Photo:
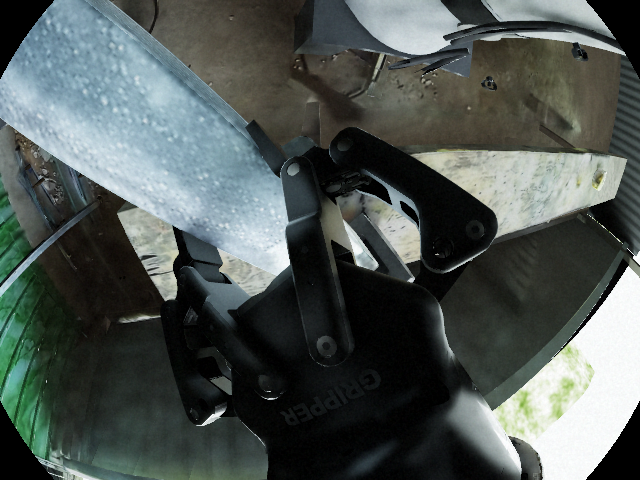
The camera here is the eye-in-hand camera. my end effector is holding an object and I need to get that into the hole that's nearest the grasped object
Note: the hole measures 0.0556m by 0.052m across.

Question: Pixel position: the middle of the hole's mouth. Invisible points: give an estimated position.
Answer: (355, 268)

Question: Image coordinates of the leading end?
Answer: (343, 263)

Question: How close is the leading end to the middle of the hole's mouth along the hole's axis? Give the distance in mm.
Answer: Can't tell exactly at this size: about 15 to 42 mm. A closer look would help.

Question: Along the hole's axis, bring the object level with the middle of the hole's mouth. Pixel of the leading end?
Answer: (354, 267)

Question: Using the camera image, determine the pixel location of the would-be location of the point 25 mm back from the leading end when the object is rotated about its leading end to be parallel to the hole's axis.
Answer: (331, 259)

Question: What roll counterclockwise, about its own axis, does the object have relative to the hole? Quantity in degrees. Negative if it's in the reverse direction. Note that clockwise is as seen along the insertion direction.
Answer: +1

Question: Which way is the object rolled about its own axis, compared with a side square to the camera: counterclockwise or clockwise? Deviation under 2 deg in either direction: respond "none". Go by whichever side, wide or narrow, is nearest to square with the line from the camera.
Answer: clockwise

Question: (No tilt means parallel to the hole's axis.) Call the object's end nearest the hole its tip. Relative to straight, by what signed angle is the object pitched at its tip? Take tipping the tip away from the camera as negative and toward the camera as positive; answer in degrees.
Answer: +4°

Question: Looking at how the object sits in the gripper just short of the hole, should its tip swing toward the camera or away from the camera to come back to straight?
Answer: Its tip should swing 4° away from the camera.

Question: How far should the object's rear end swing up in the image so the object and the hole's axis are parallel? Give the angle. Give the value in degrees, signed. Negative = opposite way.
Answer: -8

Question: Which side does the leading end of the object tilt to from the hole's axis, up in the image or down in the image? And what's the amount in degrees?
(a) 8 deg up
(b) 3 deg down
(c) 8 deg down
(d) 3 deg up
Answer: c
